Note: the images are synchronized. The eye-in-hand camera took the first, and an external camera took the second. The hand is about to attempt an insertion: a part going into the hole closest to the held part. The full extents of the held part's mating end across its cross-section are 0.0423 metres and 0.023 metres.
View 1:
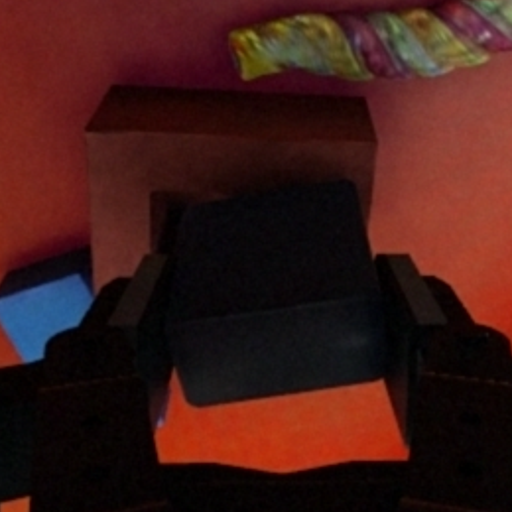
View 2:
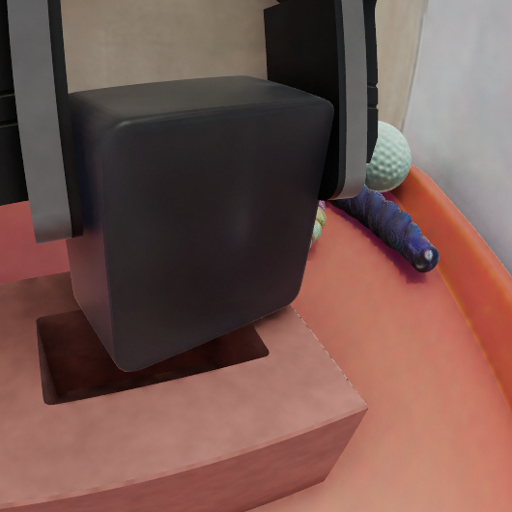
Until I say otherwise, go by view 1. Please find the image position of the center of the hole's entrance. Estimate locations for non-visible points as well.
(236, 236)
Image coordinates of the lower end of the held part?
(276, 228)
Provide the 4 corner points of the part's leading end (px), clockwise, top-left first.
(186, 203), (350, 175), (364, 252), (207, 278)
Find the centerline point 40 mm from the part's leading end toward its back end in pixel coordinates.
(277, 343)
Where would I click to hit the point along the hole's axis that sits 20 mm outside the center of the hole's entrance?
(230, 285)
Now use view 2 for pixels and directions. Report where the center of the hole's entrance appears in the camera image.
(147, 337)
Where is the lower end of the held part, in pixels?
(189, 304)
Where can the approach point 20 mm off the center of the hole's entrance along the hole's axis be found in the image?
(144, 251)
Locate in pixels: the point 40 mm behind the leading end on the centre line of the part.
(201, 109)
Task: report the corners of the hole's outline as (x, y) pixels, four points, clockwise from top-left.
(35, 317), (224, 282), (272, 355), (44, 406)
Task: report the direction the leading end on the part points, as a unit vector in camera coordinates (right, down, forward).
[-0.02, 0.79, 0.61]
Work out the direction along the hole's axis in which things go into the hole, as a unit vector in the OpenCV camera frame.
[0.00, 0.80, 0.60]
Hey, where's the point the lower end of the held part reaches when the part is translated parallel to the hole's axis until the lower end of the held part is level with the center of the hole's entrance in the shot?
(188, 313)
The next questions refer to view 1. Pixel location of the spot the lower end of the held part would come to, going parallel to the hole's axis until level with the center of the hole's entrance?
(276, 223)
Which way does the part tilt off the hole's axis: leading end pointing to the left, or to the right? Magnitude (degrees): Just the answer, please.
left, 1°
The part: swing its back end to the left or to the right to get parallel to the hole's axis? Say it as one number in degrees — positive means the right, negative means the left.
-1
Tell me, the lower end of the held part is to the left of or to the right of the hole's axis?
right
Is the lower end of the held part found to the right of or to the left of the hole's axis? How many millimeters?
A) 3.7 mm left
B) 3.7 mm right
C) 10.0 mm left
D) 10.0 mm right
D
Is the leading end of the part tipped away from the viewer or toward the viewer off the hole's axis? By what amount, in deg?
toward, 1°
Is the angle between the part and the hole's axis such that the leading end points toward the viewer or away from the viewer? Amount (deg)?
toward, 1°
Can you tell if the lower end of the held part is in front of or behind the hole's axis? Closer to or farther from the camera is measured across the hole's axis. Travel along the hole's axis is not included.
in front
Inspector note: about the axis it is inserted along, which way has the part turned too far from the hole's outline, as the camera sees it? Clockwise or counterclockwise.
counterclockwise
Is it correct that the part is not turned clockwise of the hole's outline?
Yes
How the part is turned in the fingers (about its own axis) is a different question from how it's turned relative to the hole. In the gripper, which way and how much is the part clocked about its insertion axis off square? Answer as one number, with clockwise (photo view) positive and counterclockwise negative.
-11°
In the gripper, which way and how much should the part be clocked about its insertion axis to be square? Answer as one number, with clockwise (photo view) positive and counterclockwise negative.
11°
